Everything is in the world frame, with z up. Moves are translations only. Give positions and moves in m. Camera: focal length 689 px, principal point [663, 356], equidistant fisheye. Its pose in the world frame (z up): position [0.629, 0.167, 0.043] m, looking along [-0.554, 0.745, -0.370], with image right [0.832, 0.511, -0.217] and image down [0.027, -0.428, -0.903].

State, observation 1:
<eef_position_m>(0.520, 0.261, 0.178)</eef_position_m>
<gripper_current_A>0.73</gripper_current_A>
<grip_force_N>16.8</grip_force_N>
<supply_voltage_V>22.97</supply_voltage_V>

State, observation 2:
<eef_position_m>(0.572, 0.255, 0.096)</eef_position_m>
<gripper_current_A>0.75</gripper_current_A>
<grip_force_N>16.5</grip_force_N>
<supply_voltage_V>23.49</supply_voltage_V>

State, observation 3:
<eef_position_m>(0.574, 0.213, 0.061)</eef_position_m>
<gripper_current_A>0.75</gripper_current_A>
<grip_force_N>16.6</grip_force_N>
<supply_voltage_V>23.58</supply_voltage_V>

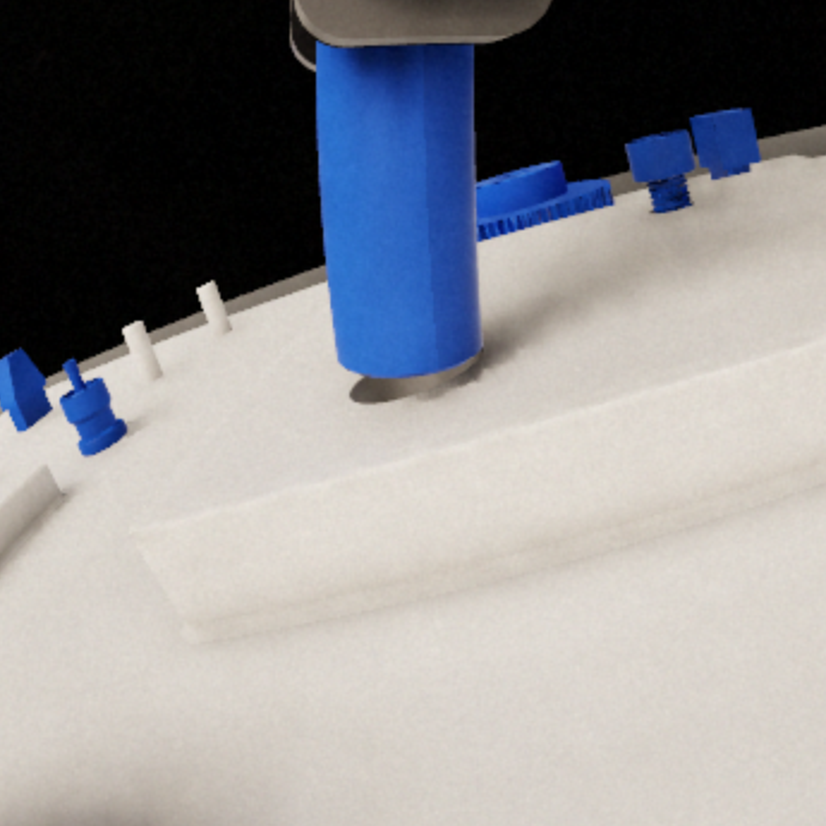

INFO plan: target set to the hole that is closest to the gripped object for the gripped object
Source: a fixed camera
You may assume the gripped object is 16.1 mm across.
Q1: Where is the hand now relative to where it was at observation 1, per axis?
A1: (0.054, -0.048, -0.117)

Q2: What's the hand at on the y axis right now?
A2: 0.213

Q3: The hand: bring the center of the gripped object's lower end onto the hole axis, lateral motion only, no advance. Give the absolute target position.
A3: (0.569, 0.216, 0.061)
